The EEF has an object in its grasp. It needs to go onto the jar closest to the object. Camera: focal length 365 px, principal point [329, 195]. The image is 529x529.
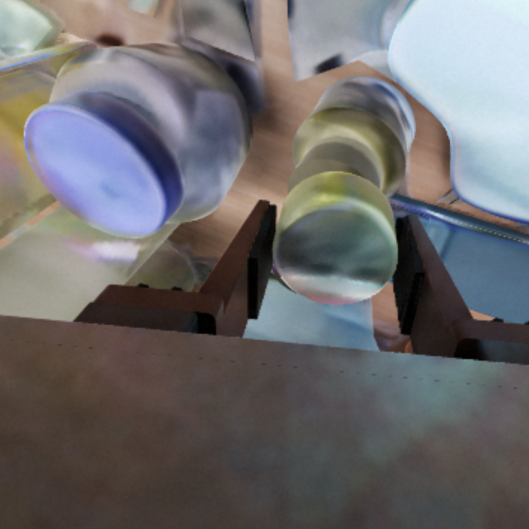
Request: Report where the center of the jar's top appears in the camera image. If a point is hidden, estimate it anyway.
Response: [330, 198]

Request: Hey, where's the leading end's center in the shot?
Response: [336, 224]

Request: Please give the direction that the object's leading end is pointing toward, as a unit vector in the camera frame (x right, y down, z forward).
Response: [0.05, -0.49, 0.87]

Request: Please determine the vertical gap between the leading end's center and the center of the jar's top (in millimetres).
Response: 7.8 mm

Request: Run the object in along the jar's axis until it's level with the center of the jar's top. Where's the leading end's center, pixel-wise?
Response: [341, 213]

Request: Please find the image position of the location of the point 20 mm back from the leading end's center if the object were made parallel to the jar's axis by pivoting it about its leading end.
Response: [323, 258]

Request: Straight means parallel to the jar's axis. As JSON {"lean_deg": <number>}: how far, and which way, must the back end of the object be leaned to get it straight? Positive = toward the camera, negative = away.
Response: {"lean_deg": -9.5}

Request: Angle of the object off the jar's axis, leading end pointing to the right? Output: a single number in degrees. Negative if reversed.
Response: -9.9

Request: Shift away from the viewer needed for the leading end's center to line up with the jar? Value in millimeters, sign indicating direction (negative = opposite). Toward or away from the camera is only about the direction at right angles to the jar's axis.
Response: -5.2

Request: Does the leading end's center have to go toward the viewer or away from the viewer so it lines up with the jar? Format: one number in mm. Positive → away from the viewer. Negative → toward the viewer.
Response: -5.2

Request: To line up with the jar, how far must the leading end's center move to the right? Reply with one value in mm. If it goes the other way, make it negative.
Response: -6.7

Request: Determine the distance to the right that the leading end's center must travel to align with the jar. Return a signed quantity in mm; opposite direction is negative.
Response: -6.7

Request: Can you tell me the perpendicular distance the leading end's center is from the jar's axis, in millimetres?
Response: 8.5 mm
